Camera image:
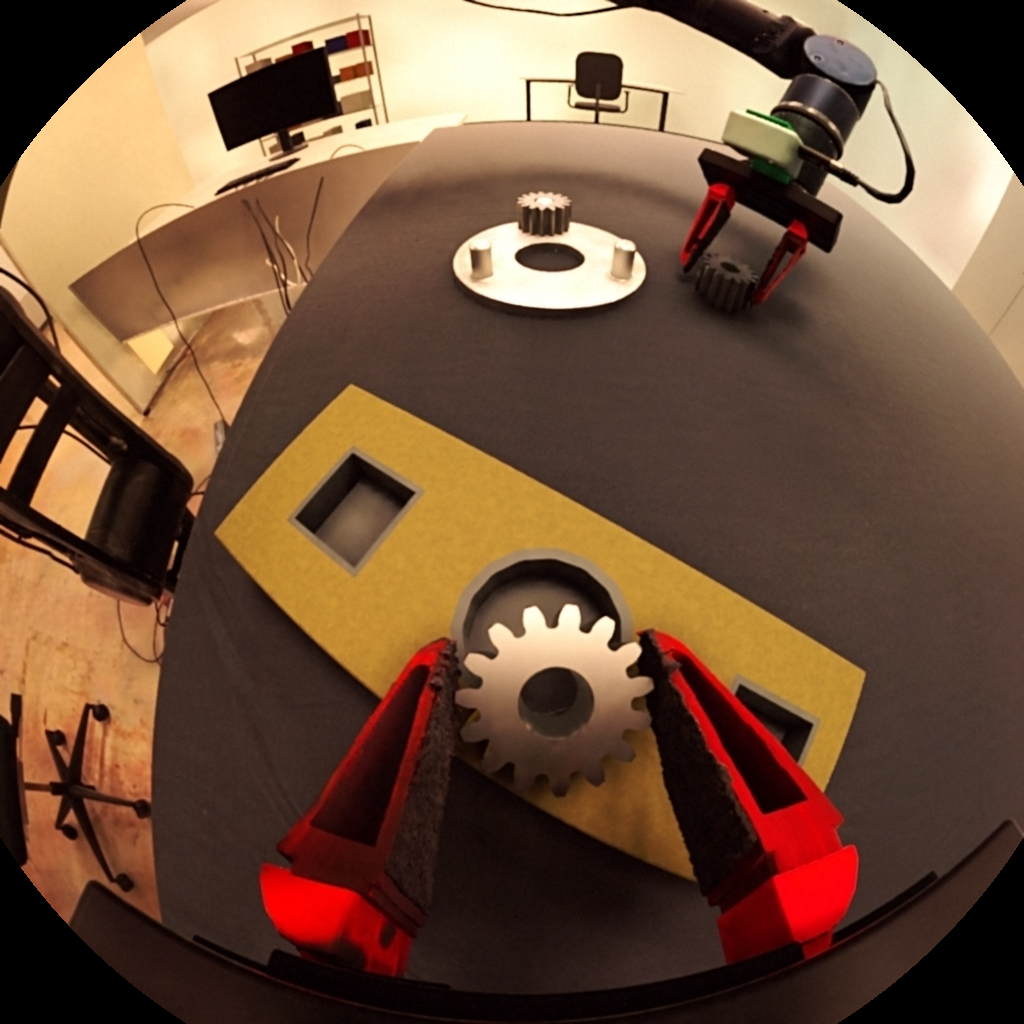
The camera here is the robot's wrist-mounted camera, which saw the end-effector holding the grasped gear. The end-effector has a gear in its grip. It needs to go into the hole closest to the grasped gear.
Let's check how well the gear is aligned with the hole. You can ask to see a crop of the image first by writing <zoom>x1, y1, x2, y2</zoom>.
<zoom>410, 540, 840, 970</zoom>
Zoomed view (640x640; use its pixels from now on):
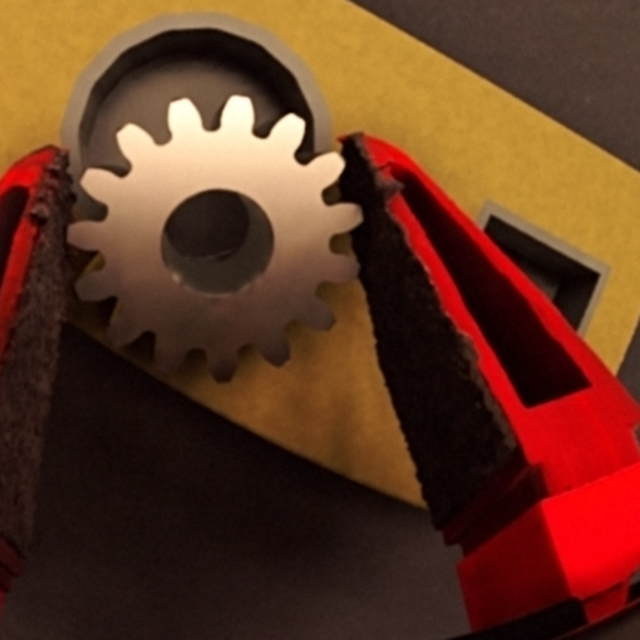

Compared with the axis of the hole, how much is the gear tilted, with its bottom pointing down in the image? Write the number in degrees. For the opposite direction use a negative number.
-9.5

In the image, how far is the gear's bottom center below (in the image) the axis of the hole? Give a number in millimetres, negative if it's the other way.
16.2

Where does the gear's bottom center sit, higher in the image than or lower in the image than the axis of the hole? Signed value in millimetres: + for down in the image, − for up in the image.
16.2

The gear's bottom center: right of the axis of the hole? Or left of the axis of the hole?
Right

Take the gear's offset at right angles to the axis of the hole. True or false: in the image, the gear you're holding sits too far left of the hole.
False

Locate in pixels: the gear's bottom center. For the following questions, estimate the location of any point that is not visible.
[207, 223]

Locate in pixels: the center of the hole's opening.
[197, 138]

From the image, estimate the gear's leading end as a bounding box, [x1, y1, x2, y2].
[88, 107, 323, 335]

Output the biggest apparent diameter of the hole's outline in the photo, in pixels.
237 px

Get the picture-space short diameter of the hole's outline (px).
228 px

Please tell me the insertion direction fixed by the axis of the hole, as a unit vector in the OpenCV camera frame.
[0.03, 0.46, 0.89]

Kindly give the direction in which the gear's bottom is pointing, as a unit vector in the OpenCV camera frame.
[0.03, 0.31, 0.95]

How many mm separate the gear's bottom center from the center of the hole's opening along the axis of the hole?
Unclear when looking along the axis: probably 0 to 13 mm. A side view would help.

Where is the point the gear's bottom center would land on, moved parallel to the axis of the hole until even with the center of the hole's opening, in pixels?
[206, 224]

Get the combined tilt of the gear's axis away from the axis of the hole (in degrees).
9.5 degrees
